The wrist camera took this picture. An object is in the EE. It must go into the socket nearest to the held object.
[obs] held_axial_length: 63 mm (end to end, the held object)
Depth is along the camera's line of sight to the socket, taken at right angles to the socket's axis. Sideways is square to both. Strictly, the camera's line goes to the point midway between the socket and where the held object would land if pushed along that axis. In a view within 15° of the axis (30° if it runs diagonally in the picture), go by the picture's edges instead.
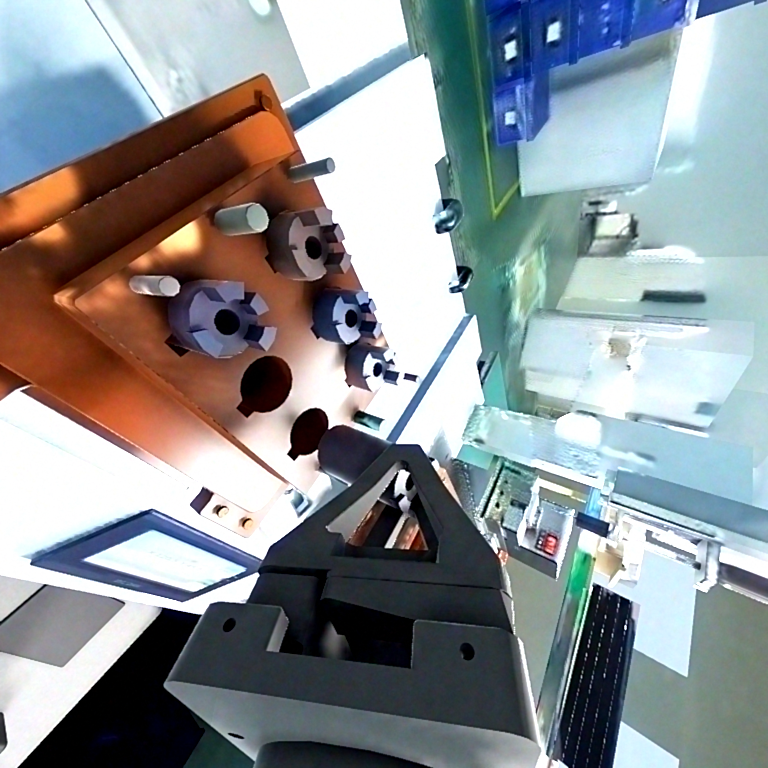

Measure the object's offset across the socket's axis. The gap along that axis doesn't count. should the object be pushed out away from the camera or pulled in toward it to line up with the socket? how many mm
pulled in toward the camera, 7.1 mm
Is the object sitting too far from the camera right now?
Yes
